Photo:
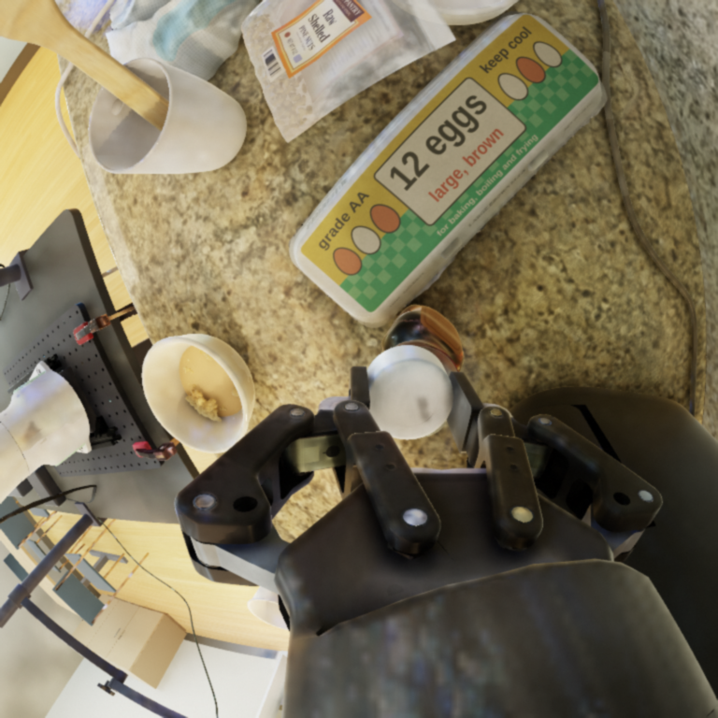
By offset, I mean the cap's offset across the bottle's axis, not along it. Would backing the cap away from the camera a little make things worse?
No
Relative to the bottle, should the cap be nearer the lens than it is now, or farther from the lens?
Farther
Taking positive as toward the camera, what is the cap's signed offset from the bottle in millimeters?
+23 mm
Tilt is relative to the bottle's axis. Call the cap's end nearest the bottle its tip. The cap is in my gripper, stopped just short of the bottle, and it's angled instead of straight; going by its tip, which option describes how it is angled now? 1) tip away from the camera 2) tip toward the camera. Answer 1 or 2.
1
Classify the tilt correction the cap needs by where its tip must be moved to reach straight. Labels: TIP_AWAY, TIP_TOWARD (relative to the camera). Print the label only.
TIP_TOWARD
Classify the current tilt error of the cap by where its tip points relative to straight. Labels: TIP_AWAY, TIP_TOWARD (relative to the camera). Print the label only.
TIP_AWAY
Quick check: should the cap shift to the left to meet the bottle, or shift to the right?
It should shift to the right.
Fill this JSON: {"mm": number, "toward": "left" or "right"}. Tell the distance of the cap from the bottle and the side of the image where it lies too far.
{"mm": 8, "toward": "left"}
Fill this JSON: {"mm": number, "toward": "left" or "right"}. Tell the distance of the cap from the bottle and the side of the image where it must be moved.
{"mm": 8, "toward": "right"}
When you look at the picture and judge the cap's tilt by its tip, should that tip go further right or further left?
The tip should go further right.
